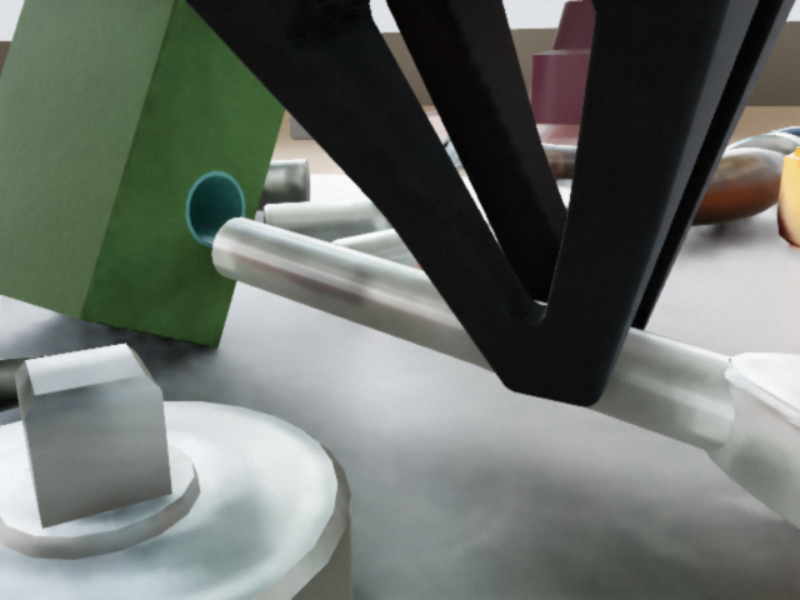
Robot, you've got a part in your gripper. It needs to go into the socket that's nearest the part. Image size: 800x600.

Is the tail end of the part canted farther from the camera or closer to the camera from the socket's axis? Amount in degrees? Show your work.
If it were straight, the part would be seen about 43° from end-on
It's seen about 46° from end-on
Its tail end leans 46 - 43 = 3° farther from the camera, so its leading end points closer to the camera
So: farther, 3°
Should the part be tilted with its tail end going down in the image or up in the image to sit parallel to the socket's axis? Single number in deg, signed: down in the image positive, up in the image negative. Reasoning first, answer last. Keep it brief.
Leading end at [230, 246]
50 mm back along its center line: [438, 312]
If it were straight, that would be at [436, 283]
The difference has a component of 29.1 px down in the image
At about 5.95 px/mm, that's 29.1 / 5.95 = 4.9 mm
Its tail end leans asin(4.9 / 50) = 6° that way, so its leading end points up in the image
So: -6
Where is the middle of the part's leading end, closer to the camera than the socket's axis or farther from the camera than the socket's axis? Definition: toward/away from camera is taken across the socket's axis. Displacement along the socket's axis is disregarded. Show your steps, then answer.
Leading end at [230, 246], socket at [216, 209]
Gap along the axis ≈ 8.5 mm
Pushed straight in, it lands at [202, 240]
Its miss has a component of 9.3 px closer to the camera
Scale that way ≈ 3.7 px/mm
Offset = 9.3 / 3.7 = 2.5 mm
So: closer
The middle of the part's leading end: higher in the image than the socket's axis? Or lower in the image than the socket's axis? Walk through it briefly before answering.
Leading end at [230, 246], socket at [216, 209]
Gap along the axis ≈ 8.5 mm
Pushed straight in, it lands at [202, 240]
Its miss has a component of 33.0 px down in the image
Scale that way ≈ 4.75 px/mm
Offset = 33.0 / 4.75 = 6.9 mm
So: lower
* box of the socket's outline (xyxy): [189, 175, 242, 243]
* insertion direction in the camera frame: [-0.81, -0.17, 0.56]
